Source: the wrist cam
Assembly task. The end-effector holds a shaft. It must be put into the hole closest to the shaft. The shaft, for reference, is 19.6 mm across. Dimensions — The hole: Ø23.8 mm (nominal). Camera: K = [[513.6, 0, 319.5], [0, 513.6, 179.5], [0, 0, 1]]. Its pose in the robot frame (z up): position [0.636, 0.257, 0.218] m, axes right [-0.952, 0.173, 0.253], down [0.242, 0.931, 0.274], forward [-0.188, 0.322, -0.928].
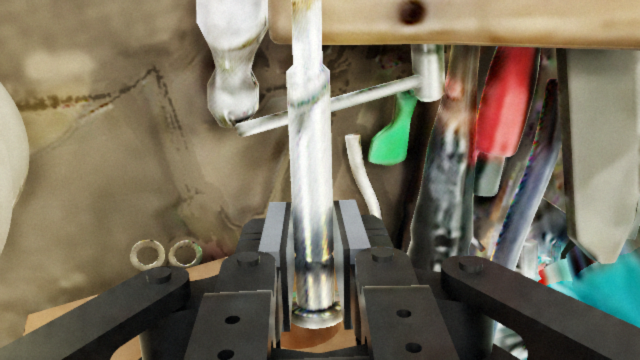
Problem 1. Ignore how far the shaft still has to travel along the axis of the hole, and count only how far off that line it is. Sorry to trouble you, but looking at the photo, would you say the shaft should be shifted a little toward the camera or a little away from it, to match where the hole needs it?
toward

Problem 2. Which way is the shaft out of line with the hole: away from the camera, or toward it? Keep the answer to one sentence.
It is out of line away from the camera.

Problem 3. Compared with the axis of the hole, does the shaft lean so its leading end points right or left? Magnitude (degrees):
left, 6 deg

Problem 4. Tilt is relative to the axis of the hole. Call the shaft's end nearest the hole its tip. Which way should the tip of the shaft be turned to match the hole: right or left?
Right

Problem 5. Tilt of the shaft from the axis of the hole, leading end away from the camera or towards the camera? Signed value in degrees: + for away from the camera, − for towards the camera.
-2

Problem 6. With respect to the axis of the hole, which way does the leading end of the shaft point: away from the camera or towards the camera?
towards

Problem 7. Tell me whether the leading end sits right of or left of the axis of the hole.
right

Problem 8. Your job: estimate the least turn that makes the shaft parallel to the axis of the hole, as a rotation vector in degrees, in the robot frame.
[-1, 0, 6]

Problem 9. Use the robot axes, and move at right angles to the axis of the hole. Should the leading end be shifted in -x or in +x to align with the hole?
+x

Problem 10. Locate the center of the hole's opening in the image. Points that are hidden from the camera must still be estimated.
(304, 324)

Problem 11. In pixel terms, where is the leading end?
(316, 313)

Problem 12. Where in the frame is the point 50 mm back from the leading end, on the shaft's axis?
(310, 159)

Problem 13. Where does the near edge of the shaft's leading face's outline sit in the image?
(319, 331)

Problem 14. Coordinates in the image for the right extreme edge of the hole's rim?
(342, 318)

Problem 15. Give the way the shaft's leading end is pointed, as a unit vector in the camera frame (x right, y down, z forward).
[0.03, 0.96, 0.28]

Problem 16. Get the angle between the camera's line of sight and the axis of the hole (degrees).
57 deg

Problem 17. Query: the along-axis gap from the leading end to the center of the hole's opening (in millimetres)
1.5 mm

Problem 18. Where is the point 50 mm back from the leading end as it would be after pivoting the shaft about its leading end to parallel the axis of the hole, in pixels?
(293, 163)

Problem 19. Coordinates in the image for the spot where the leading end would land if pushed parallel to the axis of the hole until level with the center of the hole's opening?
(316, 317)
